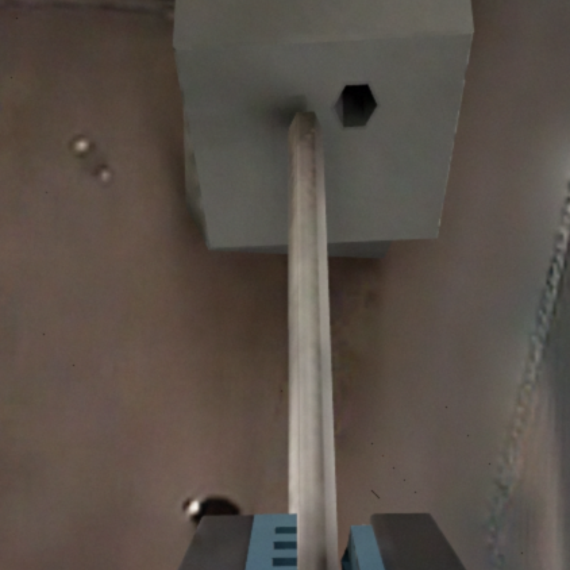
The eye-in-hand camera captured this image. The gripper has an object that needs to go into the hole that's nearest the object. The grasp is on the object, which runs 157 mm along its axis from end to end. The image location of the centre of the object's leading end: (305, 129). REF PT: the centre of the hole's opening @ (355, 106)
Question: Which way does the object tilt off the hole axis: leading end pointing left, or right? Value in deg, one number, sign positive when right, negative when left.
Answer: -1
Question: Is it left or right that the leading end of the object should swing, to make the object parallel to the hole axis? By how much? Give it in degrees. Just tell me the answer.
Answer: 1° right
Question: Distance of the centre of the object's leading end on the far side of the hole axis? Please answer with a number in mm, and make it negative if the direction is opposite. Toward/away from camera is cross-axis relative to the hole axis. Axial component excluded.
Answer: 0.0
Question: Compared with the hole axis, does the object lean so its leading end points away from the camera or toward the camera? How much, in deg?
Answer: 9° away
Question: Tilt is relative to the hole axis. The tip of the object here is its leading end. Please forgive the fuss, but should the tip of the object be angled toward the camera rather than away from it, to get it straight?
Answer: Yes
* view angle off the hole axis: 36°
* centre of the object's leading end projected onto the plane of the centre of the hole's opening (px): (305, 111)
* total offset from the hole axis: 8.2 mm
